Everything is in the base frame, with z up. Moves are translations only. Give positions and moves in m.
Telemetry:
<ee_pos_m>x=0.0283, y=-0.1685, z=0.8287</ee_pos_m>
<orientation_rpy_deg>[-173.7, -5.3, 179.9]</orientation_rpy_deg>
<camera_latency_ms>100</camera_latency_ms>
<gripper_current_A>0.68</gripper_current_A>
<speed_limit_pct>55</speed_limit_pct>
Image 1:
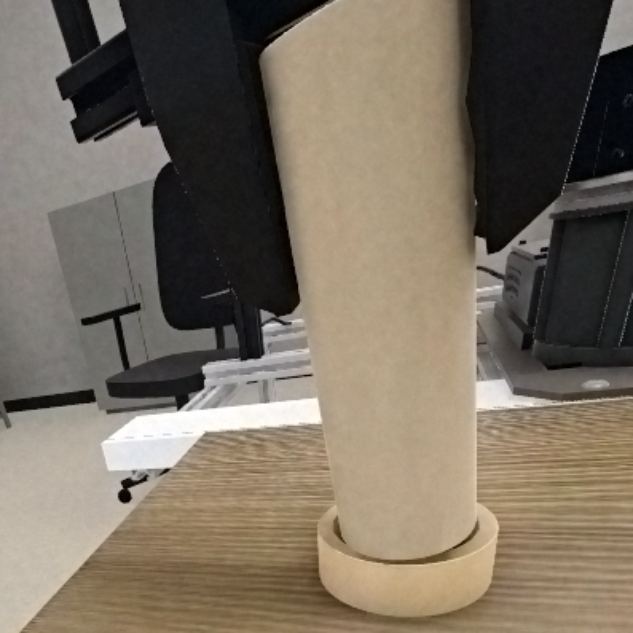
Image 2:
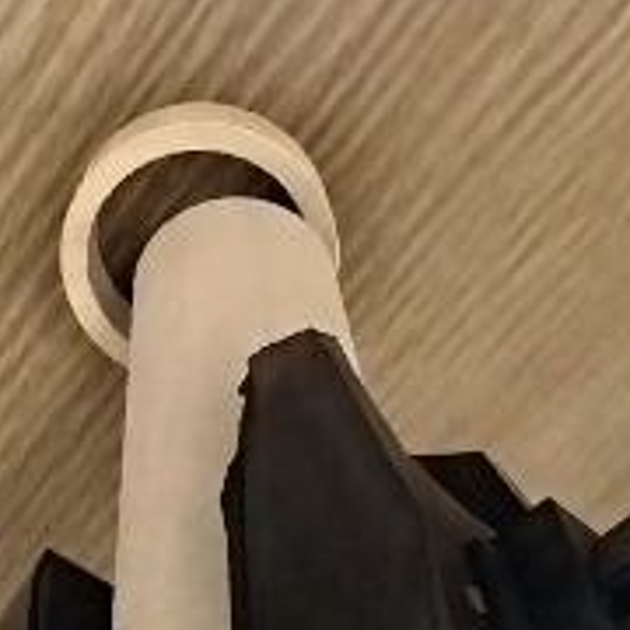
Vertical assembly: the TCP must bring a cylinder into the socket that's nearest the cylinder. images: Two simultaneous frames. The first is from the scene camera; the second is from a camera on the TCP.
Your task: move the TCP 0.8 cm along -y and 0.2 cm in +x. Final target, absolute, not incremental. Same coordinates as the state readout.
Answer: x=0.0303, y=-0.1765, z=0.8287
